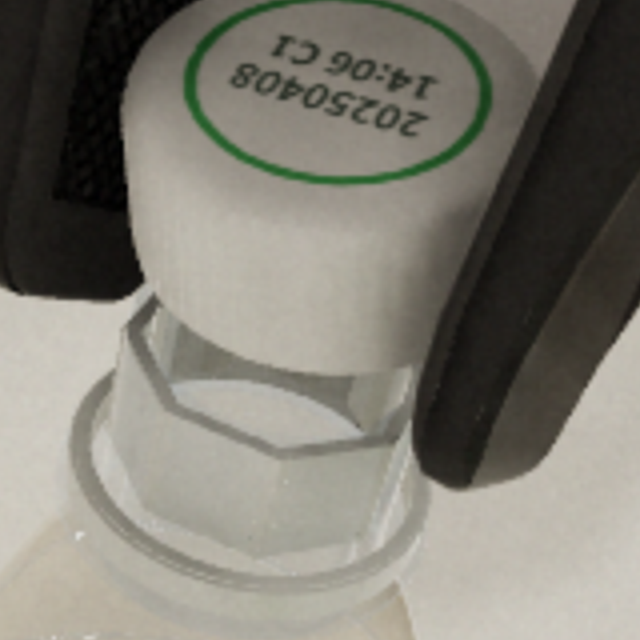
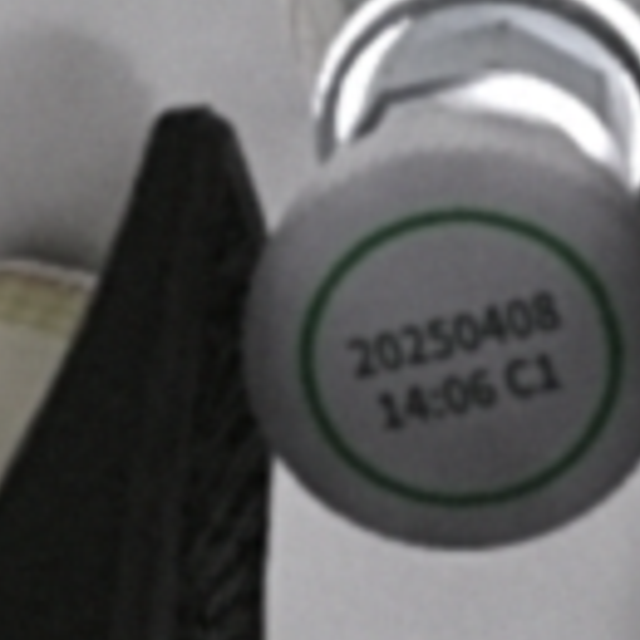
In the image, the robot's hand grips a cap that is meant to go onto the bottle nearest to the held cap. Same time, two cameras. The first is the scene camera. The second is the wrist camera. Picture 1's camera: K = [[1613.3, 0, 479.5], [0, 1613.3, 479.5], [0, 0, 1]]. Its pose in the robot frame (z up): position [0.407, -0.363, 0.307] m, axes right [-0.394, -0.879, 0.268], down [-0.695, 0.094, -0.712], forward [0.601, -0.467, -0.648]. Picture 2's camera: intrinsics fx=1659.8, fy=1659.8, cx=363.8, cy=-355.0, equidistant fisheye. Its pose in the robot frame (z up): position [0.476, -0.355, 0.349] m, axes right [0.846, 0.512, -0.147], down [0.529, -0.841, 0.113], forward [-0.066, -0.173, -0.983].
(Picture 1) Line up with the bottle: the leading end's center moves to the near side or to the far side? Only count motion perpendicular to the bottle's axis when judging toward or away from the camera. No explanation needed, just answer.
near side
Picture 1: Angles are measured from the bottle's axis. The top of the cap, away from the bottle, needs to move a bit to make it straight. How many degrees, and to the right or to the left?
9.8° to the right
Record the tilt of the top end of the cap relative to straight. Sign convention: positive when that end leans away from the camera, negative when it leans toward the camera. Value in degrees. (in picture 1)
-9.1°
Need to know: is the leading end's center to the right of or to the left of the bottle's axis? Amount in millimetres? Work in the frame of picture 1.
1.8 mm right
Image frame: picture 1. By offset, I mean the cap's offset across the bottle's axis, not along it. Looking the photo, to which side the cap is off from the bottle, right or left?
Right
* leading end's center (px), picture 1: (335, 232)
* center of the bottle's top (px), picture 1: (283, 345)
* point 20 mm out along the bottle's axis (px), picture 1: (335, 136)
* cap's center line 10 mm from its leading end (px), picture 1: (338, 131)
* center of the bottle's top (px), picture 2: (478, 211)
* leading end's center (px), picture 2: (464, 305)
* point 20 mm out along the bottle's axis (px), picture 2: (454, 331)
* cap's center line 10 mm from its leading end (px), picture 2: (462, 344)
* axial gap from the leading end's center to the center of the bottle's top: 10.0 mm
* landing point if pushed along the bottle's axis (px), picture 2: (475, 246)
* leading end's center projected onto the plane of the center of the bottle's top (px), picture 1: (310, 330)
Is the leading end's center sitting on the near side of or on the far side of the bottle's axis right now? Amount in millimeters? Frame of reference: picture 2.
3.3 mm to the far side
